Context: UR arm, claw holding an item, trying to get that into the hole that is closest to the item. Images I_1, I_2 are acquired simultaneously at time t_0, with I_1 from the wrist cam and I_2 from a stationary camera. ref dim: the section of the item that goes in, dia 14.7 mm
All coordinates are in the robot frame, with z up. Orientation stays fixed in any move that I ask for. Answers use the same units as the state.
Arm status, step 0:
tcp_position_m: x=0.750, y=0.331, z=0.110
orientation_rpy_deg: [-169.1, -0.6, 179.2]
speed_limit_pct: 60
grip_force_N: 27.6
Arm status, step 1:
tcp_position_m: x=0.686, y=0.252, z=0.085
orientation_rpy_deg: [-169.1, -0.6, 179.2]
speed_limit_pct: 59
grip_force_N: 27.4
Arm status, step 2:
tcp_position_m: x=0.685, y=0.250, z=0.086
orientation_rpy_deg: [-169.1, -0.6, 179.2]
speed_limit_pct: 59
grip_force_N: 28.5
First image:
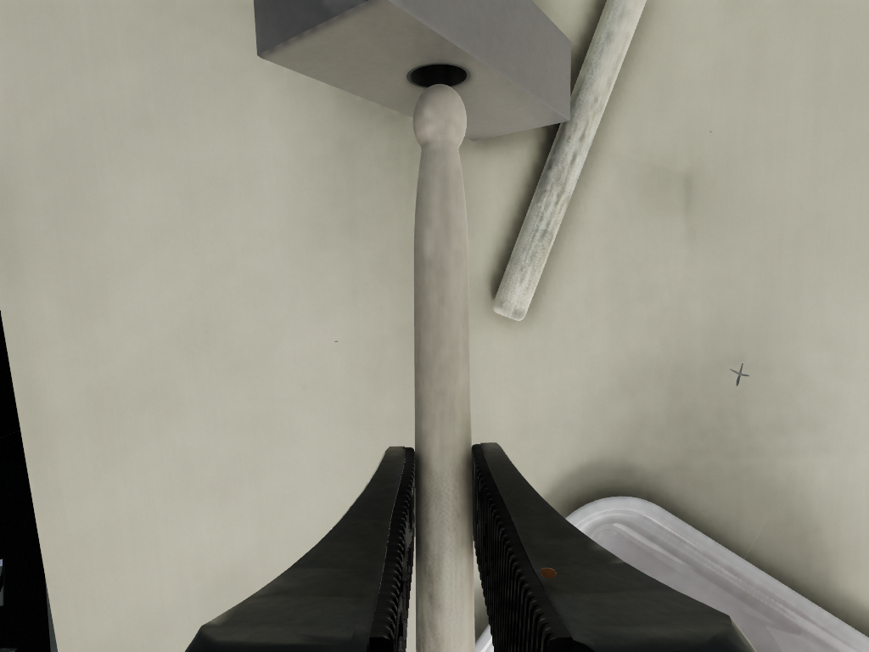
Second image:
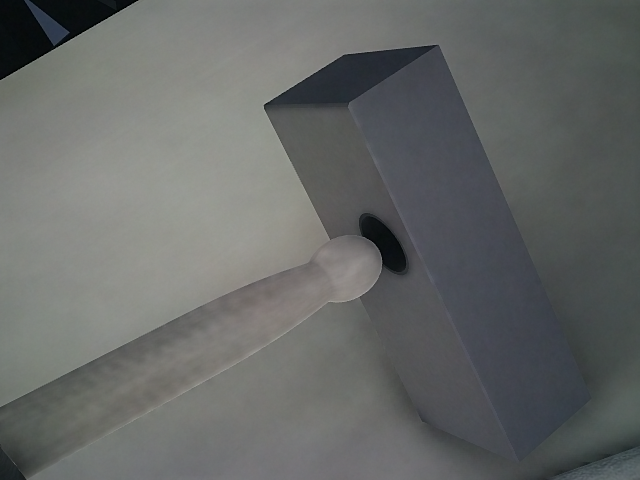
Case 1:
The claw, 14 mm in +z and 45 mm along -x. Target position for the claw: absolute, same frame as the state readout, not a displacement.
x=0.640, y=0.250, z=0.100
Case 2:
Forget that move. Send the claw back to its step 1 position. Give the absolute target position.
x=0.686, y=0.252, z=0.085
